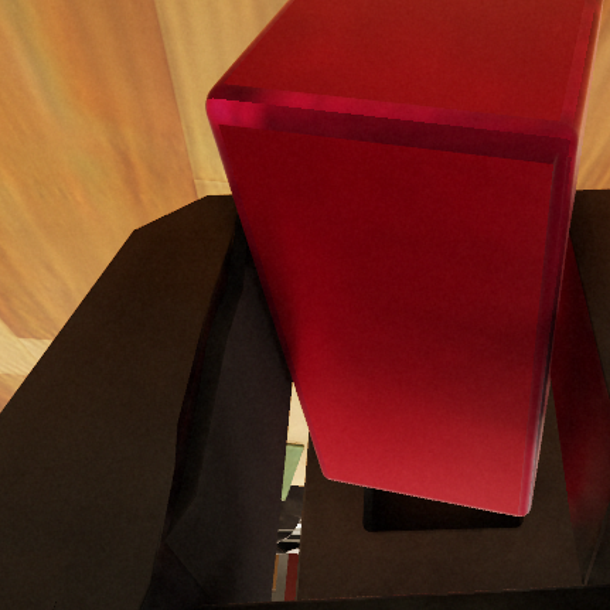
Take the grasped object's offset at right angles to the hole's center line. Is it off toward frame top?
No

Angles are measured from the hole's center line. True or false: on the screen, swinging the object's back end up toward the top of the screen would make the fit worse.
True

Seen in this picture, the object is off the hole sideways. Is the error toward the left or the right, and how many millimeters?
Toward the right, 3 mm

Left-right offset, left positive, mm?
-3 mm

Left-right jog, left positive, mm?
3 mm

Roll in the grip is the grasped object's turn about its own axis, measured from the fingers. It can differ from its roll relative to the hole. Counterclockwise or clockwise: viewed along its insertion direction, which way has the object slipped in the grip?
It has slipped clockwise in the grip.

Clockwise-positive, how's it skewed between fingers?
+15°

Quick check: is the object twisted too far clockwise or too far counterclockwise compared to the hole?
clockwise

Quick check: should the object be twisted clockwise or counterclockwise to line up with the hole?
counterclockwise
